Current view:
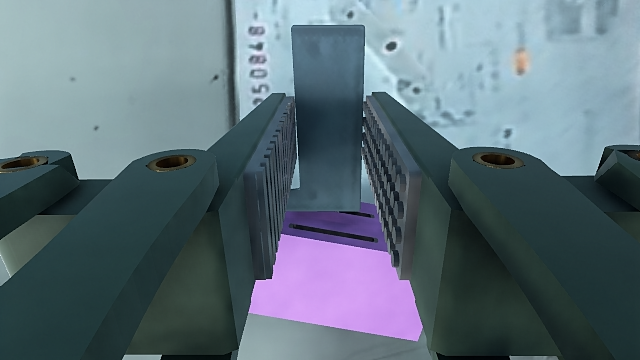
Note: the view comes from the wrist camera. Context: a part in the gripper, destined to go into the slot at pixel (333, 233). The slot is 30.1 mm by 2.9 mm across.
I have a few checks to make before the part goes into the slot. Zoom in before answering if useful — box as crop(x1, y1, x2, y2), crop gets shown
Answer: crop(130, 0, 430, 300)
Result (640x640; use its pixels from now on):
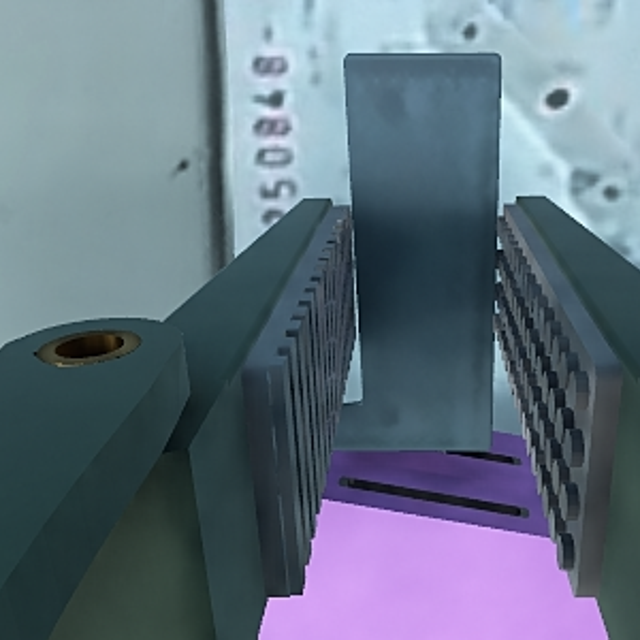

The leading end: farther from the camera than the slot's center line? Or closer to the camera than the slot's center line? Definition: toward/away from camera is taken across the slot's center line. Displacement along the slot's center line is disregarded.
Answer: farther

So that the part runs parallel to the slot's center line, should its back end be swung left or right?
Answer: right

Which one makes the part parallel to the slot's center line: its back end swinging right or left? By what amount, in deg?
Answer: 8.0 deg right

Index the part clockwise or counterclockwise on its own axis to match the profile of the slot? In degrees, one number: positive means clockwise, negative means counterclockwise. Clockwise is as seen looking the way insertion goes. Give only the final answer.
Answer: +3.1

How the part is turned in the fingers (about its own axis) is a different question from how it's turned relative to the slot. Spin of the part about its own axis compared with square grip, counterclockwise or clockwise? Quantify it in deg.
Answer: 0.4 deg counterclockwise

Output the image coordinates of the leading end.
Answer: (410, 451)

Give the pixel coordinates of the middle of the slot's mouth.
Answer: (434, 497)

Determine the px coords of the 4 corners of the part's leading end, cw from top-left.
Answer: (331, 446), (488, 449), (489, 455), (330, 452)

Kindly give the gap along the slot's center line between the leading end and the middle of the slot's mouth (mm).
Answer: 4.1

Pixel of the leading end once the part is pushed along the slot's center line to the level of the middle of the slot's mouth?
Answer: (406, 470)

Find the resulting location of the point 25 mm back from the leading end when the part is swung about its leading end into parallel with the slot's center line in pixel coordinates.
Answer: (434, 319)
